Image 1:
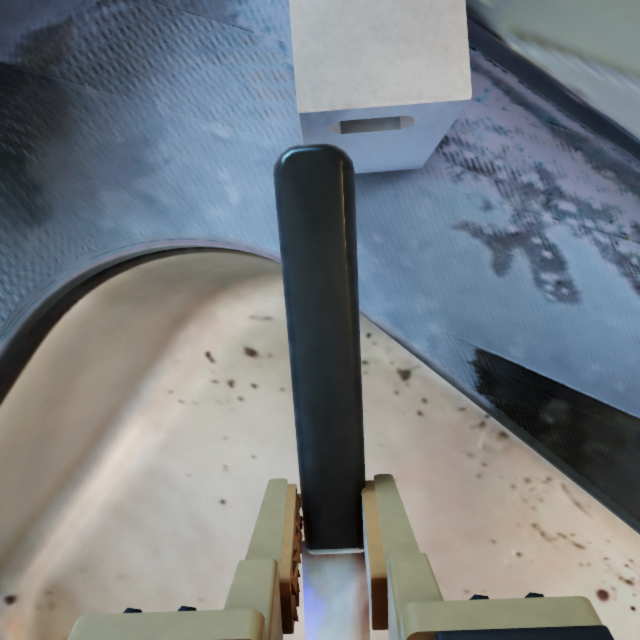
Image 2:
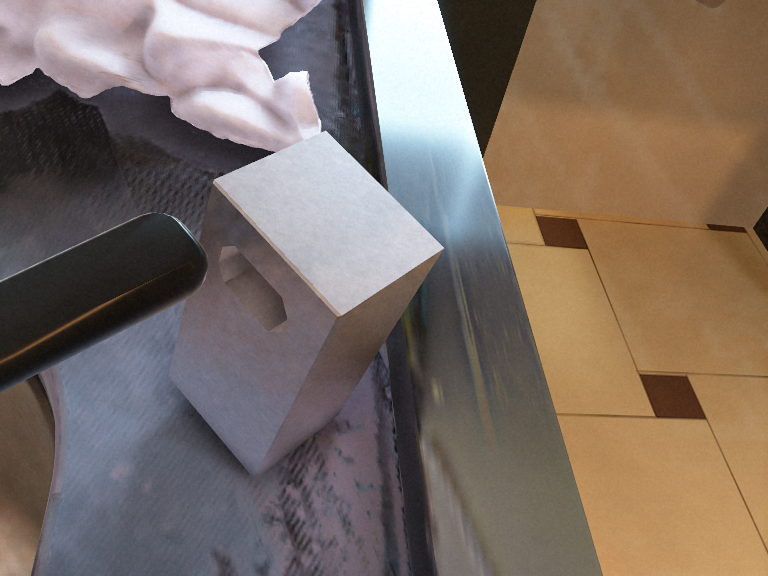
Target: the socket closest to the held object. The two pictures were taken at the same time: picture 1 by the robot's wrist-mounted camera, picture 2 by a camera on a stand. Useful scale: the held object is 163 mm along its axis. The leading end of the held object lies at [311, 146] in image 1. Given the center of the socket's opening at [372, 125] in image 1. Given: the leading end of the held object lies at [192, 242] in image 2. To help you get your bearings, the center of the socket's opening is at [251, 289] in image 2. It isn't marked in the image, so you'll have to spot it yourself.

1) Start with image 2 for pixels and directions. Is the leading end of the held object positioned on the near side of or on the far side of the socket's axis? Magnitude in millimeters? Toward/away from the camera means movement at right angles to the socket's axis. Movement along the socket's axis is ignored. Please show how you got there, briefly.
Image 2: leading end at [192, 242], socket at [251, 289]
Image 1: leading end at [311, 146], socket at [372, 125]
Let g be the gap along the axis, d the offset away from image 2's camera, and s the offset downward in image 2
s ≈ -13.3 mm
In image 2 it looks 5.2 mm out along the axis: 0.87 g + 0.48 d + 0.02 s = 5.2
In image 1 it looks -13.6 mm across the axis (right is positive): -0.51 d + 0.86 s = -13.6
Solving: g = 3.9 mm, d = 4.2 mm
=> far side, 4.2 mm

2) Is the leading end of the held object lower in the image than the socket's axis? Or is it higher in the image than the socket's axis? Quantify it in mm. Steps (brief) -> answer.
Leading end at [192, 242], socket at [251, 289]
Gap along the axis ≈ 3.9 mm
Pushed straight in, it lands at [208, 233]
Its miss has a component of 69.3 px toward the top of the picture
Scale that way ≈ 5.2 px/mm
Offset = 69.3 / 5.2 = 13.3 mm
=> higher, 13.3 mm
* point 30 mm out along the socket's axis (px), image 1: [382, 260]
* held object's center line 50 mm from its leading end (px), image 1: [325, 372]
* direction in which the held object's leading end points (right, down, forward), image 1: [-0.06, -1.00, -0.05]
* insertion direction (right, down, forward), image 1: [-0.08, -1.00, -0.03]
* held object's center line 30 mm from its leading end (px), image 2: [44, 313]
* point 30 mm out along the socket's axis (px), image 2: [114, 367]
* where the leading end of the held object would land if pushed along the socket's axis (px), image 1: [310, 127]

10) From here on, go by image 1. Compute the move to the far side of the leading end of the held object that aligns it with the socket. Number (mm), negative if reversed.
2.6

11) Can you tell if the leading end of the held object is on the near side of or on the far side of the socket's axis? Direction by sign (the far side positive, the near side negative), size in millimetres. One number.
-2.6
